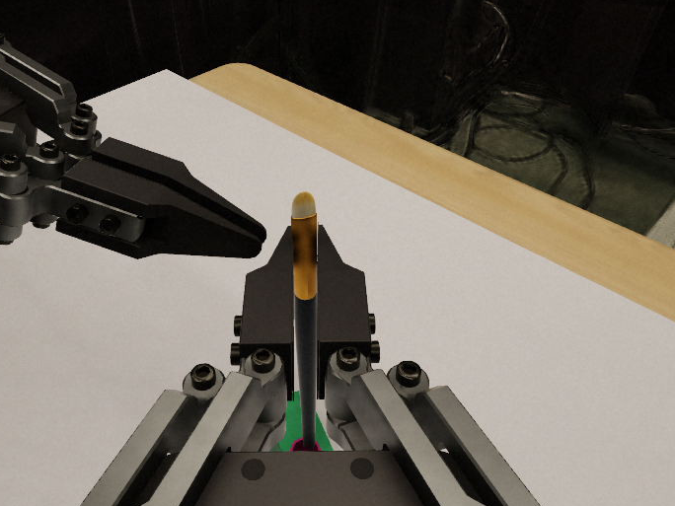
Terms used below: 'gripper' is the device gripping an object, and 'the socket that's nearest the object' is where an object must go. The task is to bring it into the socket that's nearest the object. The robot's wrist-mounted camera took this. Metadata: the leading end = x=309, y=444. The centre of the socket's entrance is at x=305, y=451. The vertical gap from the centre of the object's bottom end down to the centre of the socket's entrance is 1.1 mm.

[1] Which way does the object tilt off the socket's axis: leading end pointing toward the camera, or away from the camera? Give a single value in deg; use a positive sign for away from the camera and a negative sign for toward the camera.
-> 5
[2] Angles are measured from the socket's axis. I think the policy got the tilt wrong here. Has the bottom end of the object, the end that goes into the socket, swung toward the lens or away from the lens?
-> away
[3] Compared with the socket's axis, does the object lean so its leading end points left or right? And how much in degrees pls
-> Right, 1°
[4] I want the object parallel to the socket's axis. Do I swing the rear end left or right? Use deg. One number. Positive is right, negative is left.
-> 1
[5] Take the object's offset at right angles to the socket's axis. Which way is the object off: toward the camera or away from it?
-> Away from the camera, 2.5 mm.
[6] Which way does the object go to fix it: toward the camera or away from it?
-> Toward the camera, 2.5 mm.
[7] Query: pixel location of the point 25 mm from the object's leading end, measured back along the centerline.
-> x=308, y=416
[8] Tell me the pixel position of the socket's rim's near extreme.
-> x=305, y=463
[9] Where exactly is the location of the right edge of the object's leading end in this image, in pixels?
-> x=315, y=444
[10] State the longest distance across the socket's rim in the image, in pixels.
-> 26 px
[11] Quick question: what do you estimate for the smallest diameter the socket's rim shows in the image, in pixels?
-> 24 px
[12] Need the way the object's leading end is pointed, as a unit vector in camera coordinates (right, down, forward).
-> [0.02, 0.74, 0.67]
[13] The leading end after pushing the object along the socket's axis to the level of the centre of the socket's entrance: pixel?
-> x=309, y=446
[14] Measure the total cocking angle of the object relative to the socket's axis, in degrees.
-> 5°
